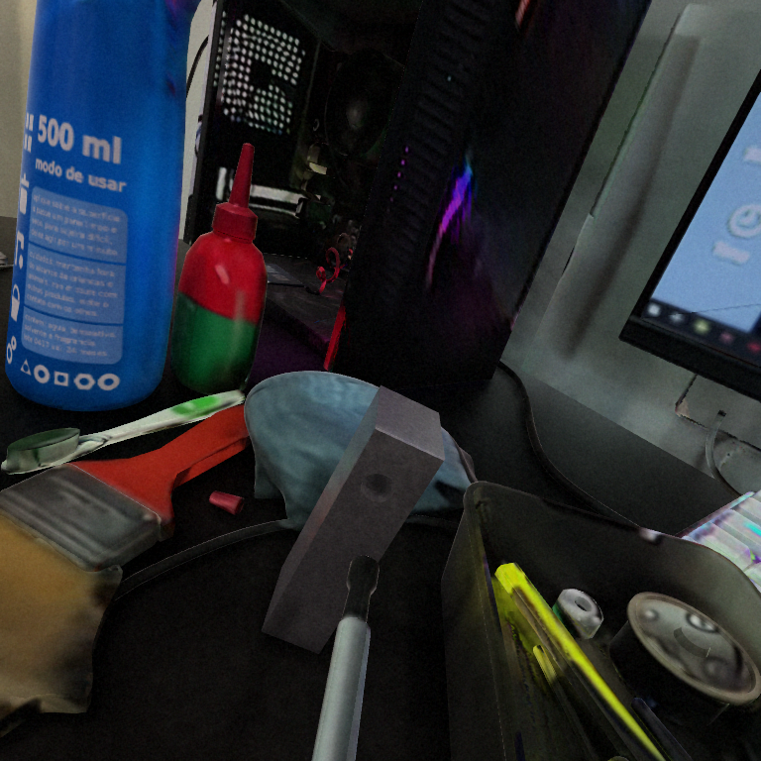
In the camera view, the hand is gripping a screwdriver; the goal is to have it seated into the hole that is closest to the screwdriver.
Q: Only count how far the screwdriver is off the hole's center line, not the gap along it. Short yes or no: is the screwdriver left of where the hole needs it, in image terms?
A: Yes
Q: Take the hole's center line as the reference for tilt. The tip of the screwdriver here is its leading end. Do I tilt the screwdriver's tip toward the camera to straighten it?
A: No.
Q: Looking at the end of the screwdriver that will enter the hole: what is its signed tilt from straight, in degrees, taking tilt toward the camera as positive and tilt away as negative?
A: 5°
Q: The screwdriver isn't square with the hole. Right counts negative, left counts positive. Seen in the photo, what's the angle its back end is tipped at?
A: 2°
